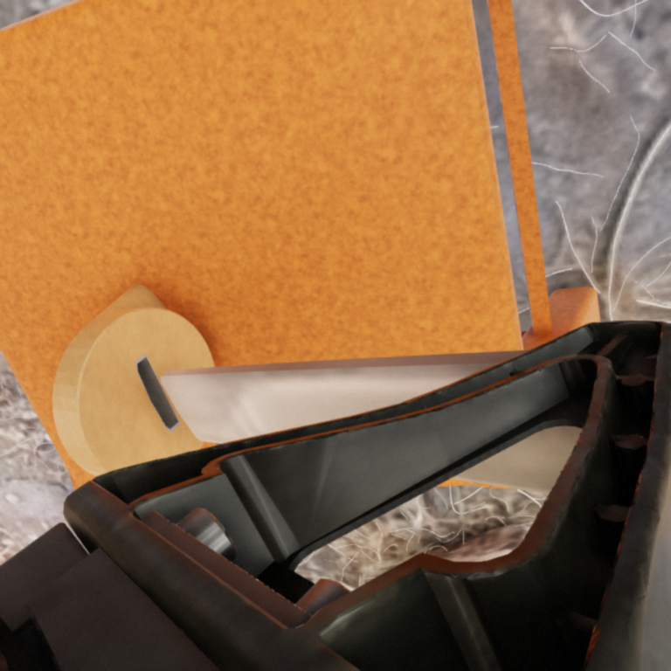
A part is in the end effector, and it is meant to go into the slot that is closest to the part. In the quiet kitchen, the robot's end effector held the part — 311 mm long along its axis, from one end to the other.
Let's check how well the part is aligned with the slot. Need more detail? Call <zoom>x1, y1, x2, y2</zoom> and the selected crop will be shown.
<zoom>50, 200, 450, 600</zoom>
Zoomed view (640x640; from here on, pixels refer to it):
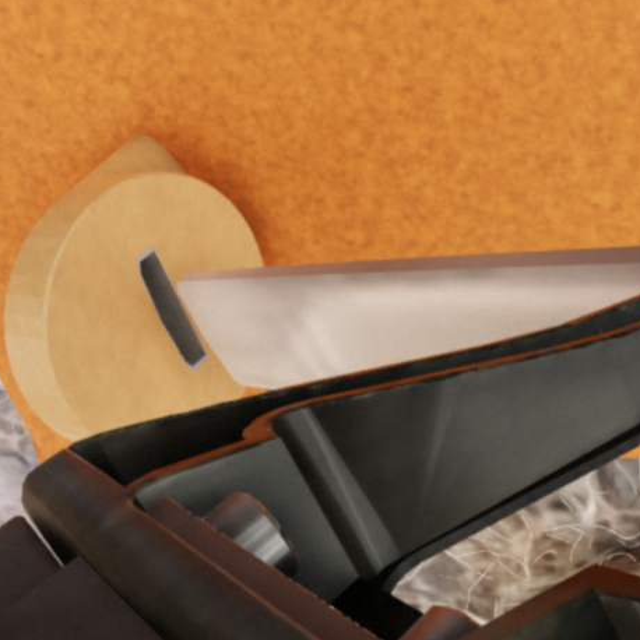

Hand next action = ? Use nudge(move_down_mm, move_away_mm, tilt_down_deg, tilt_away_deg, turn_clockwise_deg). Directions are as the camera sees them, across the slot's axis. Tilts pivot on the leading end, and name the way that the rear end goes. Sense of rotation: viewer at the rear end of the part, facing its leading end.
nudge(-3.7, -0.1, 0, 18, 0)

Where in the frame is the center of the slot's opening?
(171, 312)

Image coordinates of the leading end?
(213, 331)

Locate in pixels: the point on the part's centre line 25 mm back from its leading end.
(268, 335)

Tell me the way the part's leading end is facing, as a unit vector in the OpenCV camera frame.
[-0.65, 0.06, 0.76]

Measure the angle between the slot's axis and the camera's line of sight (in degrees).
41.2

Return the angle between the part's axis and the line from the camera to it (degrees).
25.8

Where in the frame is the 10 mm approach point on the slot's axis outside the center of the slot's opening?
(201, 314)

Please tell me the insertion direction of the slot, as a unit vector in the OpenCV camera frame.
[-0.85, 0.01, 0.53]

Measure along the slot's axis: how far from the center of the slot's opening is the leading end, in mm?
14.1 mm

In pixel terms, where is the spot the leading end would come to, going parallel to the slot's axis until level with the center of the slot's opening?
(169, 328)

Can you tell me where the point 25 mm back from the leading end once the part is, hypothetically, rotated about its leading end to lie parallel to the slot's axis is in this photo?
(298, 337)
